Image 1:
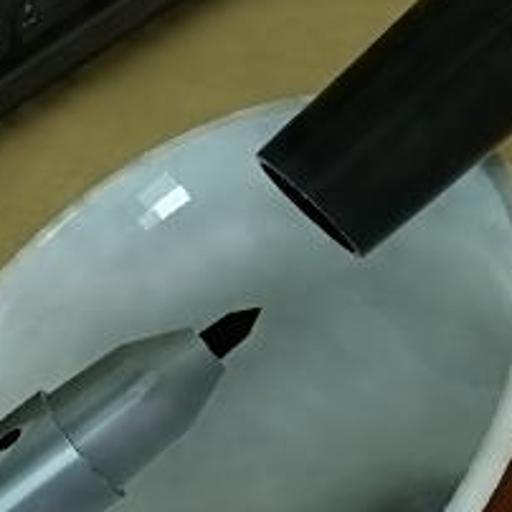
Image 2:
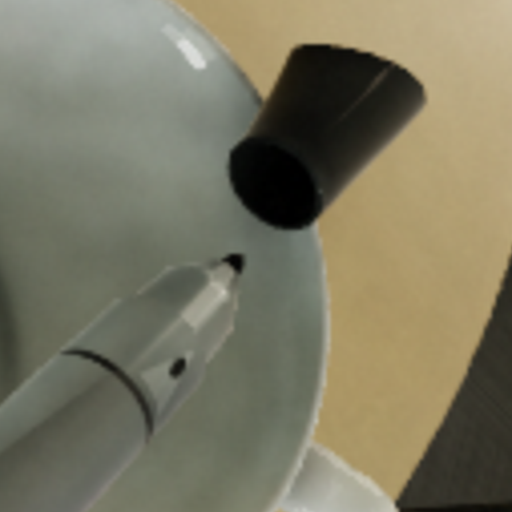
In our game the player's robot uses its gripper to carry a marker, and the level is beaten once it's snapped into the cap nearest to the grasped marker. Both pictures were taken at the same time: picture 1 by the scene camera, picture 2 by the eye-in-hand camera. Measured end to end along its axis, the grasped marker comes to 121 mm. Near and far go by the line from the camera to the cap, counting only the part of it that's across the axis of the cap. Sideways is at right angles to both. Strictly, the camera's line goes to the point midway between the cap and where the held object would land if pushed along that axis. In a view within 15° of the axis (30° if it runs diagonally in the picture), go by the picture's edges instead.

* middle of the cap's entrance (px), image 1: (308, 207)
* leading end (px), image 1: (262, 306)
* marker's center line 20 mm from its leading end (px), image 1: (111, 420)
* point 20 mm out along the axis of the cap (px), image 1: (168, 336)
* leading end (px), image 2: (244, 253)
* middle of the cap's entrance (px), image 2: (274, 184)
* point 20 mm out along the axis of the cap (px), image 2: (199, 258)
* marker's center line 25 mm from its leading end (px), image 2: (149, 350)
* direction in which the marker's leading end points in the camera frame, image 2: [0.52, -0.46, 0.72]
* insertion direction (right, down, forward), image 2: [0.56, -0.51, 0.65]
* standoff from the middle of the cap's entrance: 10.6 mm
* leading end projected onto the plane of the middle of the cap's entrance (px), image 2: (281, 214)
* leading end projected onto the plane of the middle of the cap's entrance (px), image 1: (340, 235)

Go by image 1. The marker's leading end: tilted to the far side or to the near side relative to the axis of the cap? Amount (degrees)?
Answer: 1 deg to the far side

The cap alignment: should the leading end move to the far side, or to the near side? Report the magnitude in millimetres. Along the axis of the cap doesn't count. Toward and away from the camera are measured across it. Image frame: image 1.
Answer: 2.6 mm to the far side

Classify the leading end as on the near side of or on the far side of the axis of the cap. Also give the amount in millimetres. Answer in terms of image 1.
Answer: 2.6 mm to the near side
